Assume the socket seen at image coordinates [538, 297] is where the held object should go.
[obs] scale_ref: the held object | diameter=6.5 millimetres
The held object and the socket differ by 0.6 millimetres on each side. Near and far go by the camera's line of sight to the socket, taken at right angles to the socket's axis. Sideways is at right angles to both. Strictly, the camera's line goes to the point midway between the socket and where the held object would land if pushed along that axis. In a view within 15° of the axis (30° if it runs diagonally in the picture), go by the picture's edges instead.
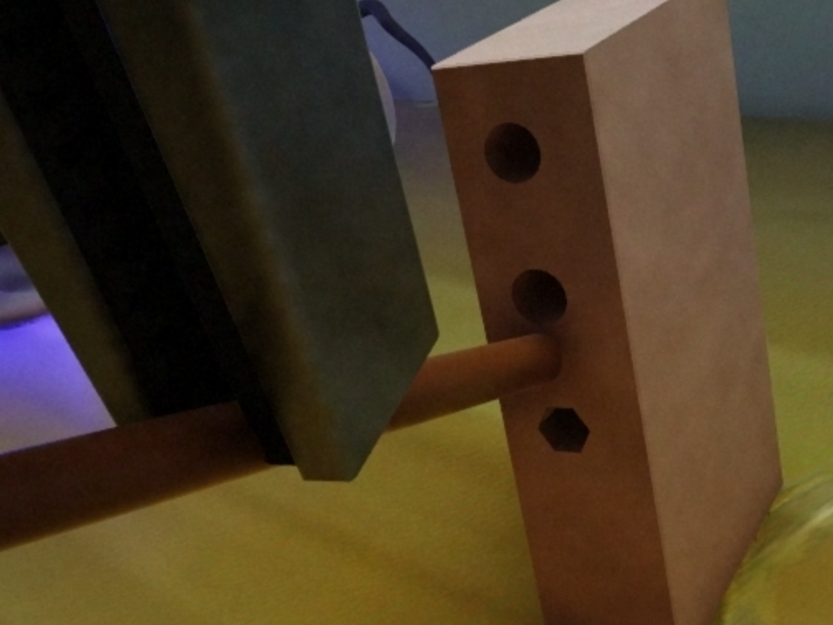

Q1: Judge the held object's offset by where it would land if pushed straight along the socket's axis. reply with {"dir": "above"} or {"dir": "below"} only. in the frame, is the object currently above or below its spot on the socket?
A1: {"dir": "below"}

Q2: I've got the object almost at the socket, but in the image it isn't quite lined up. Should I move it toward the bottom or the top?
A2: top

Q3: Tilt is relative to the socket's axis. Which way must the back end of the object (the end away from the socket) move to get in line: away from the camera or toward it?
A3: Away from the camera

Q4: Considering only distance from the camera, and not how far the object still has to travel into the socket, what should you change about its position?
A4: Move it closer to the camera

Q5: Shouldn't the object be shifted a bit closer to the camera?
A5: Yes

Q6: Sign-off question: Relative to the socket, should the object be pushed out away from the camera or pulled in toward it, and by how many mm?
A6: In toward the camera, 5 mm

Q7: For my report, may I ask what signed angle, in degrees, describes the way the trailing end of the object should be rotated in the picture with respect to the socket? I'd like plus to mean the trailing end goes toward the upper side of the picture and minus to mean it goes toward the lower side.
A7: -11.7°

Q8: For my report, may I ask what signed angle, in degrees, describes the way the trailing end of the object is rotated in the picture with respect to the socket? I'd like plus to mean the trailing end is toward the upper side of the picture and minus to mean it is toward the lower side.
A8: +11.7°

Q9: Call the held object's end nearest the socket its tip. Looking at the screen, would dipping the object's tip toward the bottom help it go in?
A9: No
